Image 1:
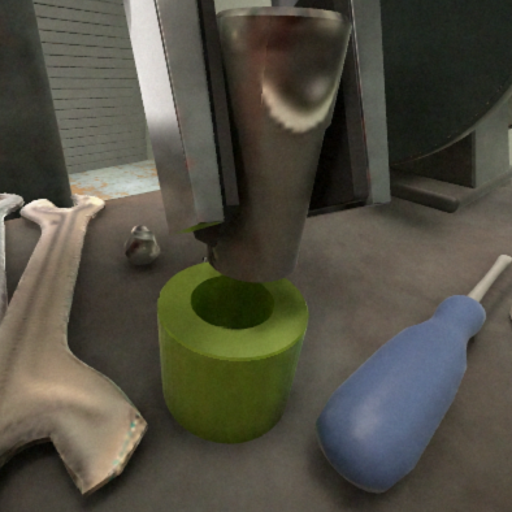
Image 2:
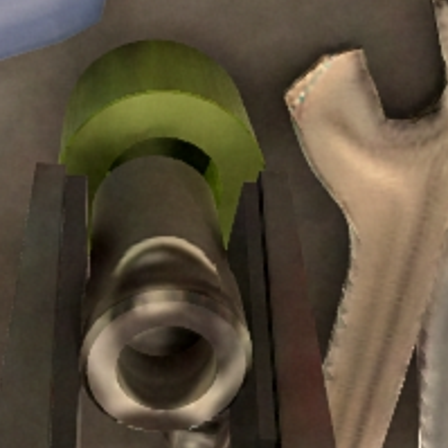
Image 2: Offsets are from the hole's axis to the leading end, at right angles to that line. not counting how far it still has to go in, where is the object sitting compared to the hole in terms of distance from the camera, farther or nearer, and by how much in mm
nearer, 3.3 mm
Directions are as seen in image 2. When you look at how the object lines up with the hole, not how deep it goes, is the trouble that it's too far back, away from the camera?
No
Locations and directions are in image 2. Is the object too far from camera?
No
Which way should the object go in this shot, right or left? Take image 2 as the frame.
It should go right.
